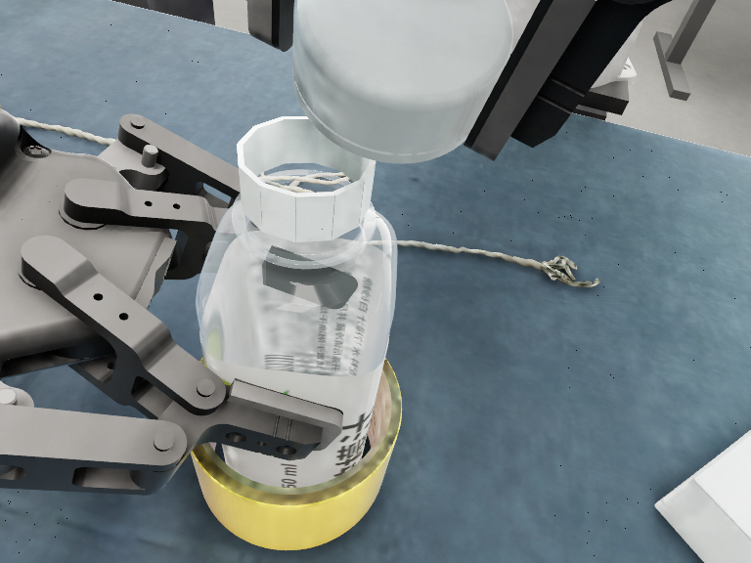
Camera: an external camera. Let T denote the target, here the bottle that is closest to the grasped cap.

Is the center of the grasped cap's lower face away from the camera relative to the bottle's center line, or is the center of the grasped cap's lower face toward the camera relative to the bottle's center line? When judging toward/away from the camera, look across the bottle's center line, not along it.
toward
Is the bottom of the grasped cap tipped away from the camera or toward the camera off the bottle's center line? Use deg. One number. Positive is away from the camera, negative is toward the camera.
22
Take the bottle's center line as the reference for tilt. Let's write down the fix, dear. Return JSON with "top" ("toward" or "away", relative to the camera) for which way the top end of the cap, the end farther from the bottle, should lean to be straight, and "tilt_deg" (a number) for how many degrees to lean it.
{"top": "away", "tilt_deg": 22}
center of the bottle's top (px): (306, 152)
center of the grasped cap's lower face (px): (391, 80)
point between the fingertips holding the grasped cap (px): (397, 51)
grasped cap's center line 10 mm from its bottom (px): (399, 44)
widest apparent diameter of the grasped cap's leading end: 195 px
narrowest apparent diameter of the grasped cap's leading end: 155 px
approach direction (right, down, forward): [-0.12, 0.67, 0.74]
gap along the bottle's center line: 26.2 mm
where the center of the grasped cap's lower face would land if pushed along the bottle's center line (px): (375, 180)
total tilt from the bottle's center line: 22°
